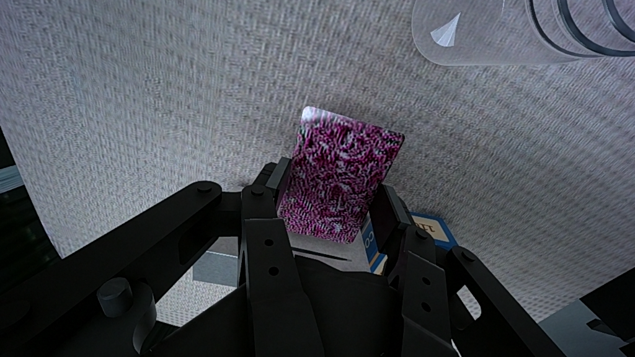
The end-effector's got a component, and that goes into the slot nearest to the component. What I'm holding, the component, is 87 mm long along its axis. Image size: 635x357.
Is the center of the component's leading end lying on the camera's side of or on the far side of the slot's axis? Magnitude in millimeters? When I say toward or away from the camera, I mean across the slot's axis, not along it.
8 mm to the far side
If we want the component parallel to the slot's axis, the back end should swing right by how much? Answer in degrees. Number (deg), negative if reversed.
+1
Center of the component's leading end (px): (314, 237)
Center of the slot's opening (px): (308, 251)
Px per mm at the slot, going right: 1.4
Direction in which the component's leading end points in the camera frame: [-0.26, 0.84, 0.47]
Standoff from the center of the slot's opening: 8 mm
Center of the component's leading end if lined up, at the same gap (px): (311, 244)
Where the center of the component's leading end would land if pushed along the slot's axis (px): (311, 244)
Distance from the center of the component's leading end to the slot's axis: 8 mm
